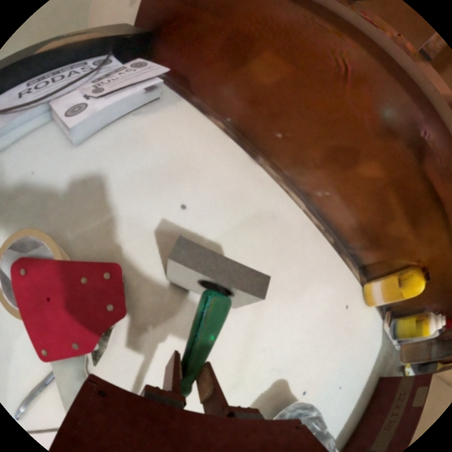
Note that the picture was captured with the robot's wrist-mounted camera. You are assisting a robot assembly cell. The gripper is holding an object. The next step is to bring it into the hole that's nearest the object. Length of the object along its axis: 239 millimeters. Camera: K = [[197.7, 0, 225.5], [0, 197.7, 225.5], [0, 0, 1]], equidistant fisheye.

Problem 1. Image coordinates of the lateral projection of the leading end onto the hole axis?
(213, 294)
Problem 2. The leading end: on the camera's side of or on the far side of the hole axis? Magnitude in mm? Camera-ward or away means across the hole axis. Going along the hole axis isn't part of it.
Hard to tell from this view: probably between 14.0 mm to the camera's side and 3.0 mm to the far side. I'd look again from closer, or from another side.
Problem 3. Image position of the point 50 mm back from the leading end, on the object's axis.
(200, 342)
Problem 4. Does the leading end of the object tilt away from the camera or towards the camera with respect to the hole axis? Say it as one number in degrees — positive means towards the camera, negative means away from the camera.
0
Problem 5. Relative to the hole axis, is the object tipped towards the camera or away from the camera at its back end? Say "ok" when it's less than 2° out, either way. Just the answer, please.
ok
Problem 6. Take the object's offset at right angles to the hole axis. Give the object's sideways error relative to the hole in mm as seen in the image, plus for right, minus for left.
+4.7 mm
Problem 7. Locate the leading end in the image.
(218, 294)
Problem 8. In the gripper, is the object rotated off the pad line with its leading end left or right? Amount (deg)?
0°
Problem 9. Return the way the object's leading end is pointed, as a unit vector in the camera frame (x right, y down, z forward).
[0.32, -0.78, 0.54]
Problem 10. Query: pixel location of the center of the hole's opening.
(215, 288)
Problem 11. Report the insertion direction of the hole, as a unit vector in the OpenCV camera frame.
[0.32, -0.77, 0.55]
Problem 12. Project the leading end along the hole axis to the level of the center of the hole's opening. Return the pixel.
(221, 288)
